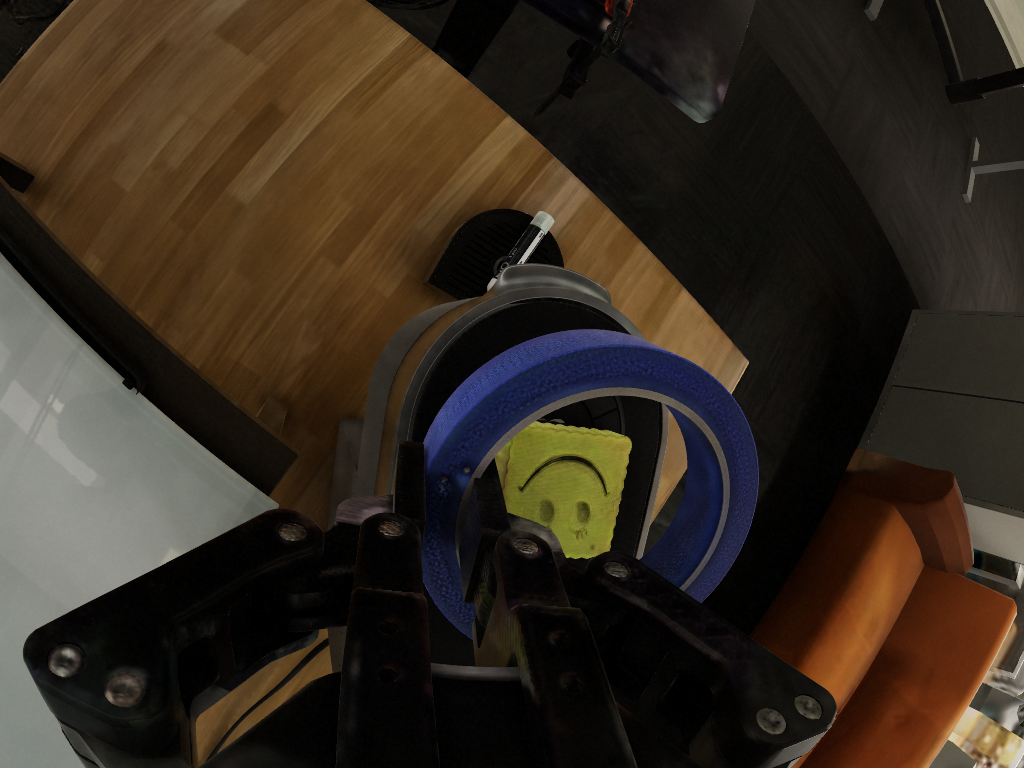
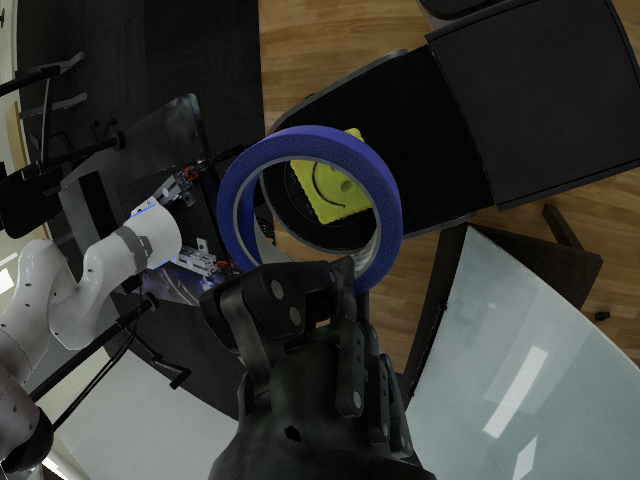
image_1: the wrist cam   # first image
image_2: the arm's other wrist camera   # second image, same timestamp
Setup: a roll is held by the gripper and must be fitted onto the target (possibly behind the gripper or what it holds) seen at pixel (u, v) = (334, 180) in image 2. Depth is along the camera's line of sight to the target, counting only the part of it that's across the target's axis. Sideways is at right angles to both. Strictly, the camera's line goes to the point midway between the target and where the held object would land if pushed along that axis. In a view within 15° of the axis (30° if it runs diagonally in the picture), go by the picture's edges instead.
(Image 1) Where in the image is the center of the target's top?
(564, 497)
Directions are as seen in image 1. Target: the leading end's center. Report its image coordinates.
(578, 491)
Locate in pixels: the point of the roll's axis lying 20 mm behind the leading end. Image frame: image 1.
(598, 522)
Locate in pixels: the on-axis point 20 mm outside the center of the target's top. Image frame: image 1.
(591, 514)
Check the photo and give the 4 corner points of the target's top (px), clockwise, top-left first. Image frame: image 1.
(512, 422), (634, 436), (609, 559), (488, 559)
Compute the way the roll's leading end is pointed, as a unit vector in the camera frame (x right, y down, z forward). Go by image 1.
[-0.17, -0.26, 0.95]
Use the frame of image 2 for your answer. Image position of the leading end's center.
(313, 211)
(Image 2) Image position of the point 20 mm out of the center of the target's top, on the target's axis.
(321, 189)
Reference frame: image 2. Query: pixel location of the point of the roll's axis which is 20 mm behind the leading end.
(305, 226)
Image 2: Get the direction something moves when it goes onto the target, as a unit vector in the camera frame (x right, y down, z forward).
[0.43, -0.43, 0.80]
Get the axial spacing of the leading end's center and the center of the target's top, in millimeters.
24.5 mm
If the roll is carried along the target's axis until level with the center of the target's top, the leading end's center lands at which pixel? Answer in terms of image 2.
(330, 198)
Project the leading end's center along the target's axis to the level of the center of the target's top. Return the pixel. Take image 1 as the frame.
(546, 472)
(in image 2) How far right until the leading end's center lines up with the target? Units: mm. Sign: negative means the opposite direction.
3.0
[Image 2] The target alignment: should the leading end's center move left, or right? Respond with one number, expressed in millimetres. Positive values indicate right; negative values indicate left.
3.0
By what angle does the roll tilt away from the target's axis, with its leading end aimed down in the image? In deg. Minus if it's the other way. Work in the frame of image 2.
-3
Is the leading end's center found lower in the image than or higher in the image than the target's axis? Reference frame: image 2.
lower
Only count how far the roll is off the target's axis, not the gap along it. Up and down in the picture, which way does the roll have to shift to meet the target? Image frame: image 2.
Up
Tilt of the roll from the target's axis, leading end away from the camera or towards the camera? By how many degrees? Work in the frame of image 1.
away, 4 deg
